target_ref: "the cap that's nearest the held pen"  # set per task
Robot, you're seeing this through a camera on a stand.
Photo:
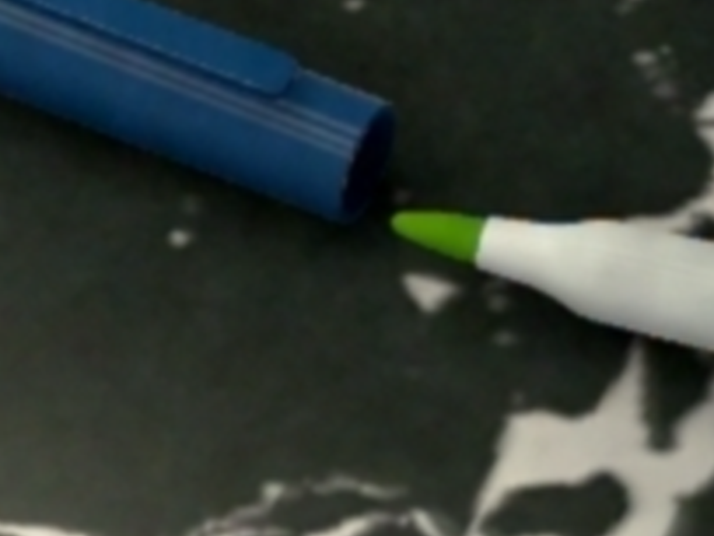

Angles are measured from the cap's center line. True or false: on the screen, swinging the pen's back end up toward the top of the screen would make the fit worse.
True
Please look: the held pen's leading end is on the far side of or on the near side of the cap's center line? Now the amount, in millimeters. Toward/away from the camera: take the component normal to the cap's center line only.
near side, 3 mm
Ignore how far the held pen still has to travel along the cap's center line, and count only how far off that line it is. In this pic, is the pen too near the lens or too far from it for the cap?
Too near
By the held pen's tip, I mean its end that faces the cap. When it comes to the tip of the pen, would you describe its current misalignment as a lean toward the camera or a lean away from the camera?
Toward
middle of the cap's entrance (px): (368, 164)
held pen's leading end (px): (392, 220)
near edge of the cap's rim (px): (353, 157)
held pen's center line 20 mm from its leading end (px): (635, 277)
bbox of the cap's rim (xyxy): [343, 112, 393, 215]
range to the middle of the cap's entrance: 19.6 cm
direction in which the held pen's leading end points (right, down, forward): [-0.93, -0.22, 0.30]
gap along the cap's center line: 4 mm
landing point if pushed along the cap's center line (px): (343, 201)
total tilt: 10°
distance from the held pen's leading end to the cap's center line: 5 mm
